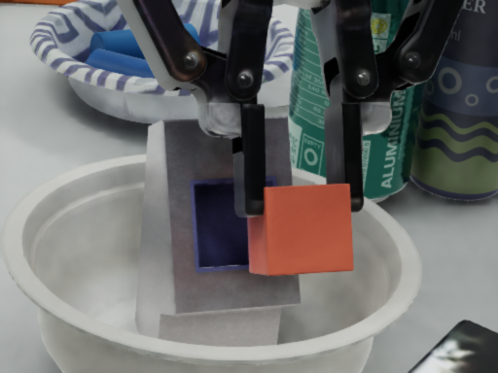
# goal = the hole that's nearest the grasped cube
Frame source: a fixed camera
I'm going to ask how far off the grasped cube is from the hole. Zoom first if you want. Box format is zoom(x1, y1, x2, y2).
zoom(190, 140, 420, 370)
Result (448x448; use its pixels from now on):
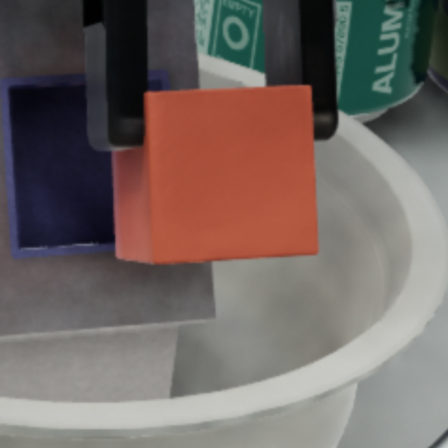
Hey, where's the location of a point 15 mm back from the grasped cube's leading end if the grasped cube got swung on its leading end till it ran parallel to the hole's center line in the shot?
(219, 170)
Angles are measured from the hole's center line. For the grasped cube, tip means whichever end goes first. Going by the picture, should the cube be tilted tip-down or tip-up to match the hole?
tip-down
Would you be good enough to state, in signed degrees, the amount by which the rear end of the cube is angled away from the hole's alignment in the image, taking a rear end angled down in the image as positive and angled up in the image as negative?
+3°
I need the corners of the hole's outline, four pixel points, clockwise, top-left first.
(7, 85), (161, 77), (172, 238), (18, 250)
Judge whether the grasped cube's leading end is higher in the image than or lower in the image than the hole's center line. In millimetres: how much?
4.0 mm lower
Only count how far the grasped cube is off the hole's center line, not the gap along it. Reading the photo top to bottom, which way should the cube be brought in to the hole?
Toward the top
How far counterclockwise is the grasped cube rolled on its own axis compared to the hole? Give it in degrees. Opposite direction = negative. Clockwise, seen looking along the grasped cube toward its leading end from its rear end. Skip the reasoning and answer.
-1
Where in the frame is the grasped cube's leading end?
(191, 173)
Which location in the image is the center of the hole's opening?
(90, 162)
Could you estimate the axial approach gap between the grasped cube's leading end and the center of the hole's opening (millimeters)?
19.8
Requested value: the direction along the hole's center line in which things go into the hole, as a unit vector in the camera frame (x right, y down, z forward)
[-0.30, 0.06, 0.95]
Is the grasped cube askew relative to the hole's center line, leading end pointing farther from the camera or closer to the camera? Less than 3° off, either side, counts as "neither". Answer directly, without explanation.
Farther
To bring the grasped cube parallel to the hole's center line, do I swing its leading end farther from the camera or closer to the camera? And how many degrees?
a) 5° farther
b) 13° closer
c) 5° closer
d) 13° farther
c
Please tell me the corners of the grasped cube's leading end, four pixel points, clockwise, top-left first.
(109, 96), (265, 89), (271, 250), (115, 258)
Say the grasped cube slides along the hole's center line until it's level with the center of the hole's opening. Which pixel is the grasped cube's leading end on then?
(156, 177)
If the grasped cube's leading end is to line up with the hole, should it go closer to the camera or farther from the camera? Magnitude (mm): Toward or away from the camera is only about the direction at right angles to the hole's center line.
12.6 mm closer
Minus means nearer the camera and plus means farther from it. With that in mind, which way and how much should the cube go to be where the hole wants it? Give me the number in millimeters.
-12.6 mm
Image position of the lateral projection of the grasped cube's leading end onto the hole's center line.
(123, 158)
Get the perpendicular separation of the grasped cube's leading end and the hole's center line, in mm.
13.2
